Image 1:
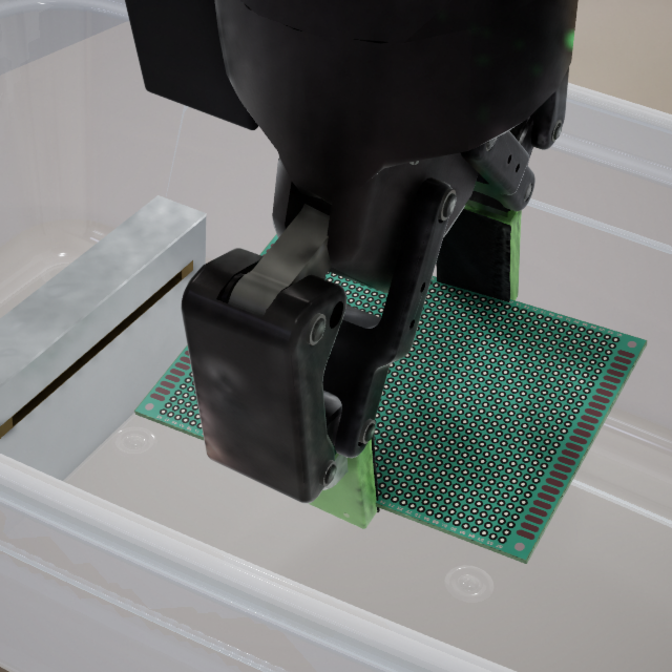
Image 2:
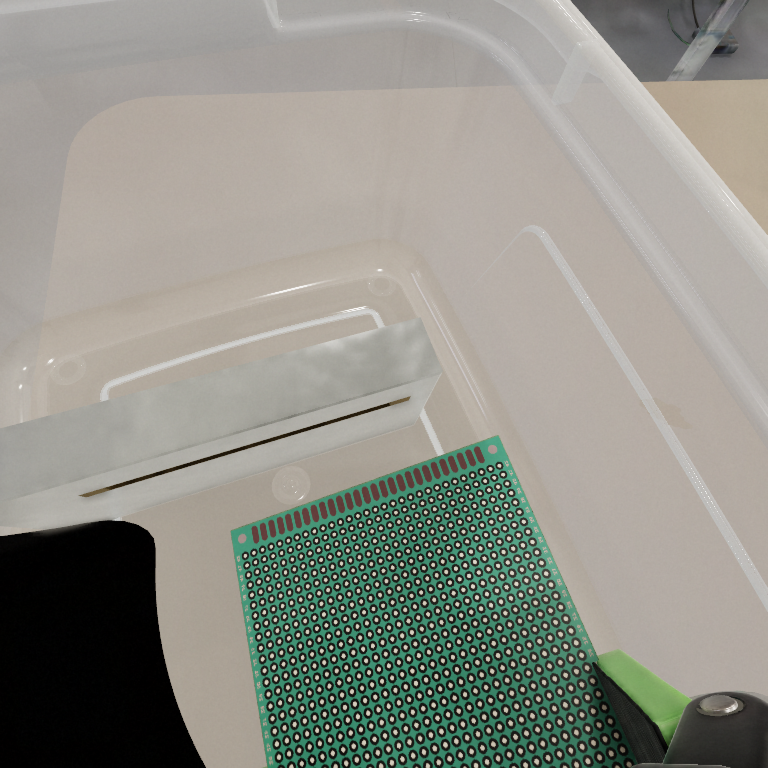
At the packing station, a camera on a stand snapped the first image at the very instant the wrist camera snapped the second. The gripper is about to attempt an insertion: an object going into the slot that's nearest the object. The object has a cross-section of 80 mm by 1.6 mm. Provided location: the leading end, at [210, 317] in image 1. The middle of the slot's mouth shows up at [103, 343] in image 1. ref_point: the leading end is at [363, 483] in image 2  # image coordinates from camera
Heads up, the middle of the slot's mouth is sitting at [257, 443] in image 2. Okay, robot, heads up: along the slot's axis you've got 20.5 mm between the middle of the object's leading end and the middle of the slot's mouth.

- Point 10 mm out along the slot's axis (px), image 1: [131, 355]
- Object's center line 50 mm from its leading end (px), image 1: [357, 367]
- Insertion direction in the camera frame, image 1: [-0.87, -0.35, 0.34]
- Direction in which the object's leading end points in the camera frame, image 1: [-0.86, -0.29, 0.42]
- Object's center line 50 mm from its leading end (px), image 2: [423, 687]
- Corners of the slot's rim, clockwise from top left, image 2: [103, 488], [391, 402], [390, 405], [110, 489]
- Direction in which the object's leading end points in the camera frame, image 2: [-0.30, -0.86, 0.41]
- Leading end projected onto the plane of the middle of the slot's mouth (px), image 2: [342, 416]
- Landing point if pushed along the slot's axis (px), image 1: [153, 294]
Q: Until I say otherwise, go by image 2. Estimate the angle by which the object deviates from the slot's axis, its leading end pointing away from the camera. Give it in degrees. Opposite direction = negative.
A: 5
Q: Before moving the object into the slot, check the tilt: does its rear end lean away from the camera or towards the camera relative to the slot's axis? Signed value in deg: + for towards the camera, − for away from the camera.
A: 5
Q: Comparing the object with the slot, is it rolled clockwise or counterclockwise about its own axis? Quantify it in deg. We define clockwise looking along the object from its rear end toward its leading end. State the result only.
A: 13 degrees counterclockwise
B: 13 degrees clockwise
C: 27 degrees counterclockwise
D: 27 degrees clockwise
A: A
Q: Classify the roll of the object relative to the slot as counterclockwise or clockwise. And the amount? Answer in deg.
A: Counterclockwise, 13 degrees
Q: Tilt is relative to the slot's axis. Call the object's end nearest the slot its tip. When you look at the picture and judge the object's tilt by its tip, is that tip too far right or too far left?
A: The tip is too far right.
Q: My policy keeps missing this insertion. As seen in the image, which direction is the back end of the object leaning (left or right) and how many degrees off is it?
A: Left, 2 degrees
